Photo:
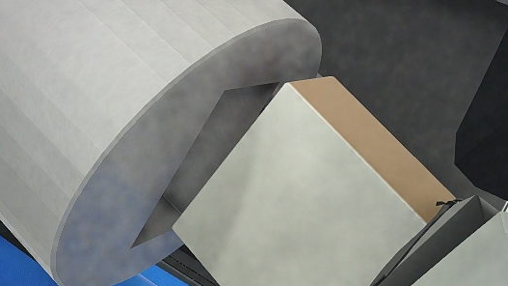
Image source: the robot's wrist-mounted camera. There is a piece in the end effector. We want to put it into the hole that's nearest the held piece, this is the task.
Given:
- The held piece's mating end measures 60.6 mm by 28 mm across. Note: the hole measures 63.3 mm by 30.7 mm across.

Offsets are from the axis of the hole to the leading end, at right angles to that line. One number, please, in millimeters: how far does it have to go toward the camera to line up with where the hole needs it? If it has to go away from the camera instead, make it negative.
-8 mm

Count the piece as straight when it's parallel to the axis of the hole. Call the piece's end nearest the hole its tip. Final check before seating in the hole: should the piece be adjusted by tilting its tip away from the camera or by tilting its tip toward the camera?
It should be adjusted by tilting its tip 1.9° away from the camera.

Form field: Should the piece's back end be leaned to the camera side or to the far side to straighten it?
The back end should be leaned 1.9° to the camera side.

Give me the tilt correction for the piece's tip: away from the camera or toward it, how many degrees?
Away from the camera, 1.9°

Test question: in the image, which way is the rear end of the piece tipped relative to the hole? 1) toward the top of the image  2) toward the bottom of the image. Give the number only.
2

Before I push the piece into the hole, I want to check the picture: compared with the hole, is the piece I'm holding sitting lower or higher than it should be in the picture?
higher

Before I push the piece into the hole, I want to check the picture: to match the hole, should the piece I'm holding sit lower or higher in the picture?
lower

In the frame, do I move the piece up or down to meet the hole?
down
